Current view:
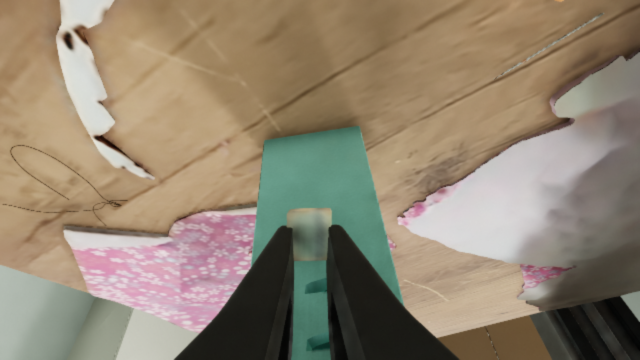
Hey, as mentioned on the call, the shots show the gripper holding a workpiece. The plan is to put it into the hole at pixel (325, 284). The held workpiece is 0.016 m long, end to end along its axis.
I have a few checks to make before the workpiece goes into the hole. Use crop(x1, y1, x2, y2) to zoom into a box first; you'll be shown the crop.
crop(150, 120, 390, 360)
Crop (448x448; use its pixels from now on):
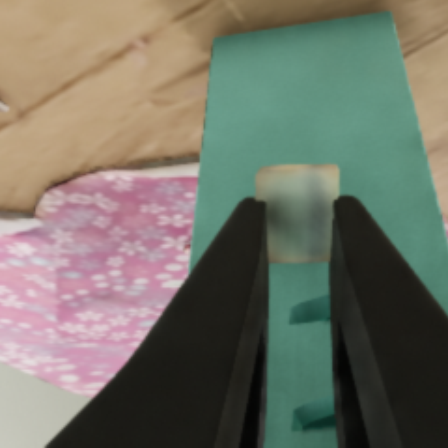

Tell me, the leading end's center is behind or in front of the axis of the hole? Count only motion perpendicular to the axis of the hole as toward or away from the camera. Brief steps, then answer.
Leading end at [297, 259], hole at [326, 307]
Gap along the axis ≈ 35.4 mm
Pushed straight in, it lands at [330, 359]
Its miss has a component of 50.8 px toward the viewer
Scale that way ≈ 5.33 px/mm
Offset = 50.8 / 5.33 = 9.5 mm
Answer: In front

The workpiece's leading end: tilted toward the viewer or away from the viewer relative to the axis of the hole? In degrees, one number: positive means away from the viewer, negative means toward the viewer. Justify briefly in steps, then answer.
If it were straight, the workpiece would be seen about 31° from end-on
It's seen about 42° from end-on
Its rear end leans 42 - 31 = 11° away from the viewer, so its leading end points toward the viewer
Answer: -11

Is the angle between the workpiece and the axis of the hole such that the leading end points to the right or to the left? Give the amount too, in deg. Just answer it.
Left, 12°
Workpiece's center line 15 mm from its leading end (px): [297, 172]
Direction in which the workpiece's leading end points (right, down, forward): [-0.02, 0.84, 0.55]
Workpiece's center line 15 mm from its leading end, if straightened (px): [275, 194]
